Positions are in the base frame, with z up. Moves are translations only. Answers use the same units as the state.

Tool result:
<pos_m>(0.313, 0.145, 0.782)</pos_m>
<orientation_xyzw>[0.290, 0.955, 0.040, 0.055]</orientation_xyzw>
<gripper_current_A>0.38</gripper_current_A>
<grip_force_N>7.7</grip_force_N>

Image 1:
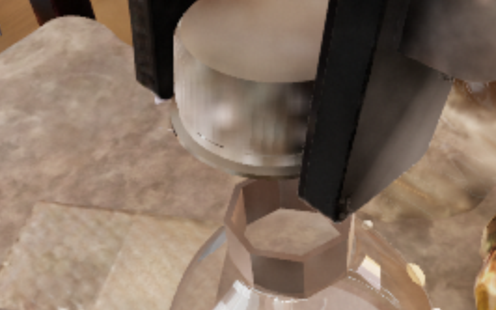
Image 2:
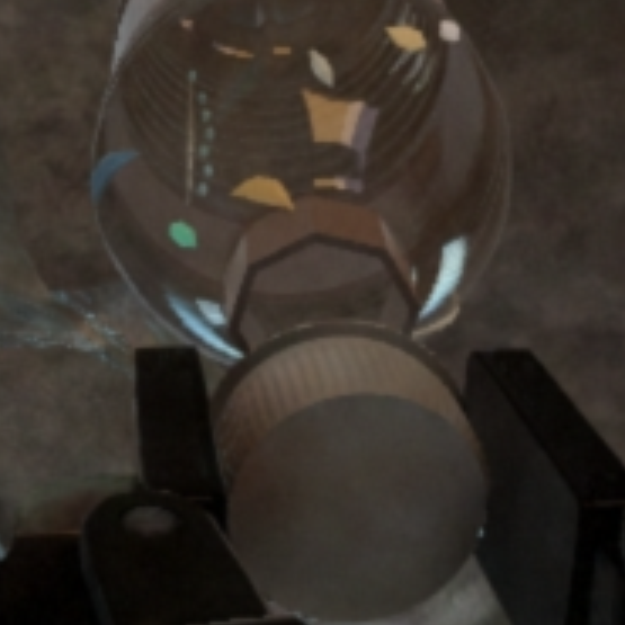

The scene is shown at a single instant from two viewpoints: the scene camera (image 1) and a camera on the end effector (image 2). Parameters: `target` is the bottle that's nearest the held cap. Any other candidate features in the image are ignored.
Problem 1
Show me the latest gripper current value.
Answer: 0.38 A
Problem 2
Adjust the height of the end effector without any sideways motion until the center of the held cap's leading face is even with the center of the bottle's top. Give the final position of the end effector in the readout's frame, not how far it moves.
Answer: (0.313, 0.145, 0.757)
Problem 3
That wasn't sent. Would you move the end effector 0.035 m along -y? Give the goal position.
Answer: (0.313, 0.110, 0.782)
